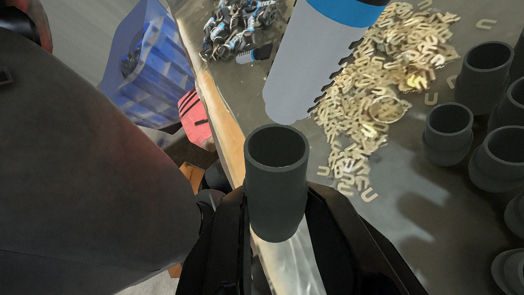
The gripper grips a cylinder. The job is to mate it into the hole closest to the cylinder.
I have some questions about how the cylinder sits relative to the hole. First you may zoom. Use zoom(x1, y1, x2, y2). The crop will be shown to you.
zoom(100, 0, 390, 290)
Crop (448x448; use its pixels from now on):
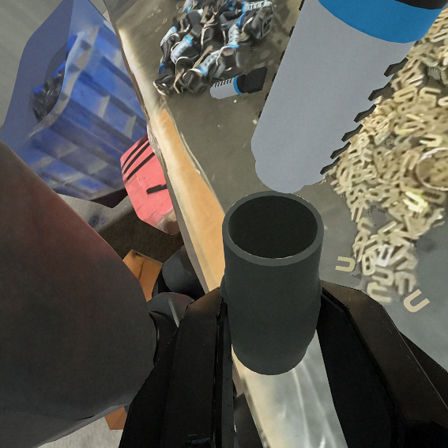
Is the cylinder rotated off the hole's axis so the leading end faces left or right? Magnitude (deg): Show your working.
Leading end at [280, 172]
20 mm back along its center line: [329, 79]
If it were straight, that would be at [283, 62]
The difference has a component of 45.0 px right
At about 6.93 px/mm, that's 45.0 / 6.93 = 6.5 mm
Its back end leans asin(6.5 / 20) = 19° that way, so its leading end points left
So: 19° left
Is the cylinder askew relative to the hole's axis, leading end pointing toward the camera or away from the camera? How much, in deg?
9° away
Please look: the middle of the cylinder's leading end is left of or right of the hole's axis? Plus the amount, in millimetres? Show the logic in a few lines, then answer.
Leading end at [280, 172], hole at [272, 222]
Gap along the axis ≈ 10.9 mm
Pushed straight in, it lands at [279, 214]
Its miss has a component of 6.2 px right
Scale that way ≈ 4.86 px/mm
Offset = 6.2 / 4.86 = 1.3 mm
So: 1.3 mm right
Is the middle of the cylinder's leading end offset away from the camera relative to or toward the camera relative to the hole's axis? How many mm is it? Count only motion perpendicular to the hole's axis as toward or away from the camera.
2.4 mm away
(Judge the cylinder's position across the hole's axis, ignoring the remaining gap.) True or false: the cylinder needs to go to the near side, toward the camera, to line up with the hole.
True
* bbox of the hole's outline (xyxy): [227, 193, 318, 257]
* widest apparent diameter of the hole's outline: 91 px
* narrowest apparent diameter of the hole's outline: 64 px
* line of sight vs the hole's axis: 45°
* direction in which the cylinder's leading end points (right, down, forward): [-0.28, 0.55, 0.79]
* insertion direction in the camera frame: [0.04, 0.70, 0.71]
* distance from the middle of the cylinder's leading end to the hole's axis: 2.7 mm
